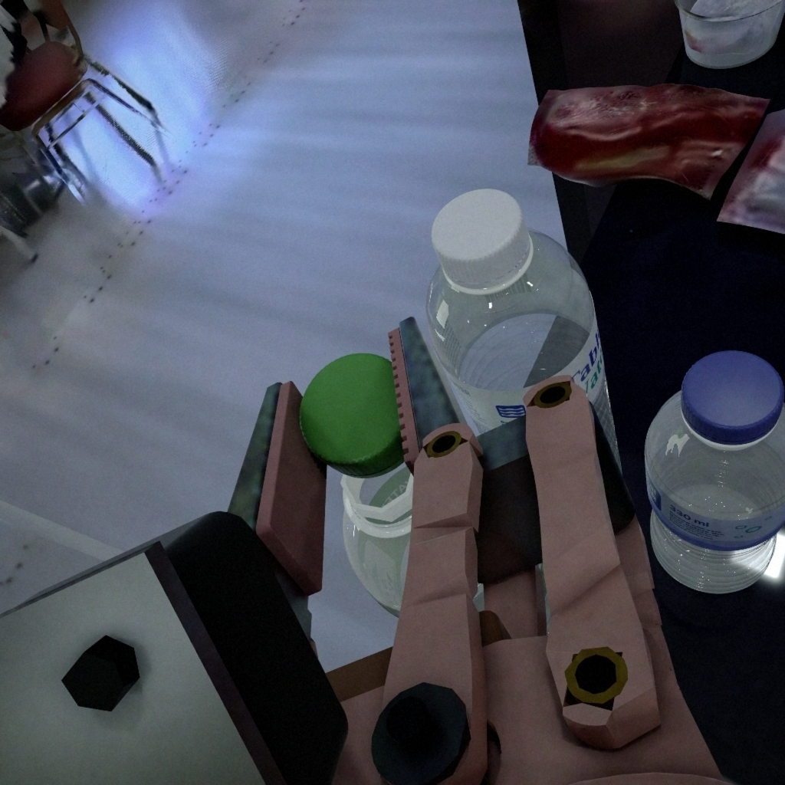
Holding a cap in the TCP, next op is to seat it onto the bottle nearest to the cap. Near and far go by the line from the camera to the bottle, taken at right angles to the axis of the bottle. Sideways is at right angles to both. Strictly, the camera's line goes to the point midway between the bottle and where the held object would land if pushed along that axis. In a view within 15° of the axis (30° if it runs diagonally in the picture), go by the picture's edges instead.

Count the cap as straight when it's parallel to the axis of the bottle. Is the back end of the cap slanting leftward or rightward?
It slants leftward.
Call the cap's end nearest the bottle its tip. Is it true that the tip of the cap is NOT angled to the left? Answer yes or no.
yes
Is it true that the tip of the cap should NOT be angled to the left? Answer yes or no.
no
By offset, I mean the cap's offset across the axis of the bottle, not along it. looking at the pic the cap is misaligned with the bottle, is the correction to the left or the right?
to the left
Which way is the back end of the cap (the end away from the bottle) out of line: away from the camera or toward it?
Toward it
